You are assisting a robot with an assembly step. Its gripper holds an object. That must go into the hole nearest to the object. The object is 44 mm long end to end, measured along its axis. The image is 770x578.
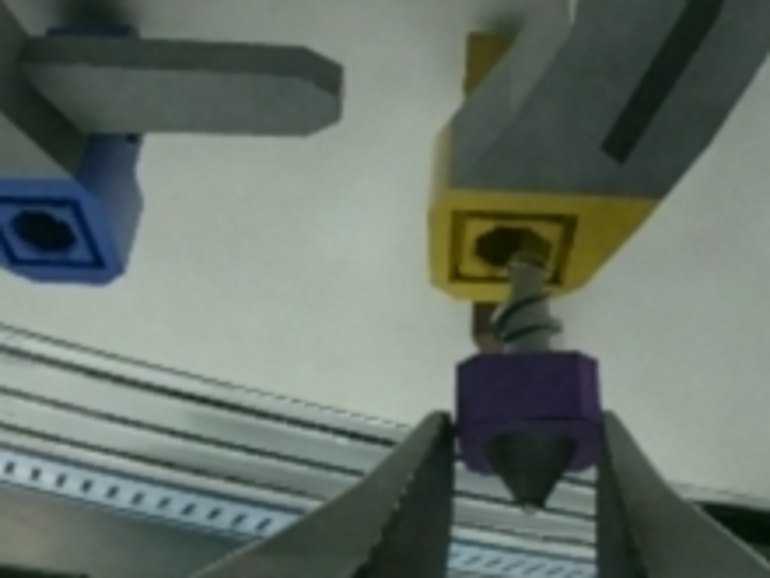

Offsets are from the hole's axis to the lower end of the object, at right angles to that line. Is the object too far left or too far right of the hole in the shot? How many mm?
Right, 2.7 mm
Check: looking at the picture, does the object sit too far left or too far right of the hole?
Too far right
